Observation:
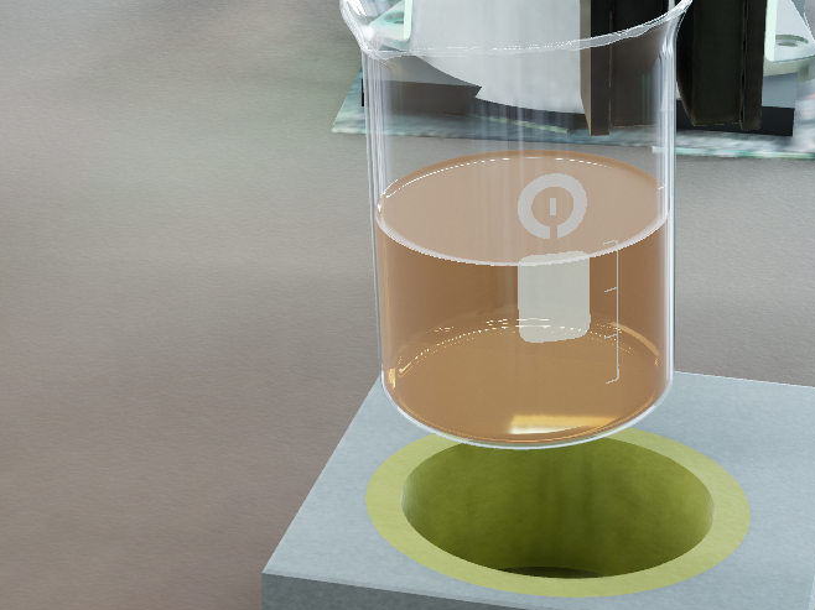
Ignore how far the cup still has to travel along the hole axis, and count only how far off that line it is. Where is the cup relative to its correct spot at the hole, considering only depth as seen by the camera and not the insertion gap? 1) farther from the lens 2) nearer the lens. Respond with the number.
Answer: 1
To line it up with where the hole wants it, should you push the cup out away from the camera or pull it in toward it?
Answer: Pull in
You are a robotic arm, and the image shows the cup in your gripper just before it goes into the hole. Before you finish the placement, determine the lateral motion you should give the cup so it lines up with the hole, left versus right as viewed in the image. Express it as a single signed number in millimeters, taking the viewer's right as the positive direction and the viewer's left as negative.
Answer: +8 mm
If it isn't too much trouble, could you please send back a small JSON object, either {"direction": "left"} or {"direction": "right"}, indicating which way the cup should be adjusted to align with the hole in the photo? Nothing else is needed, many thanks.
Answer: {"direction": "right"}
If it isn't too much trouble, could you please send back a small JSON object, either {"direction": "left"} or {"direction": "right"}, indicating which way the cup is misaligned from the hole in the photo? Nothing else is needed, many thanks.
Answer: {"direction": "left"}
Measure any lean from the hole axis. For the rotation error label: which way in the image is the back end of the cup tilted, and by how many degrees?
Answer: Left, 3°
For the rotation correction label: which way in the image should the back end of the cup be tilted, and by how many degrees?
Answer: Right, 3°
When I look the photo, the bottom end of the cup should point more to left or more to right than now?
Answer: left
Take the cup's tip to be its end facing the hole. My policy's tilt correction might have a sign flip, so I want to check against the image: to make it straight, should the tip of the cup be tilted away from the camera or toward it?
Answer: The tip should be tilted toward the camera.
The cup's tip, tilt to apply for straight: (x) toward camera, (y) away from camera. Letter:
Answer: x
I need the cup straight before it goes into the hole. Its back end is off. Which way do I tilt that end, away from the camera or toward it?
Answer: Away from the camera.
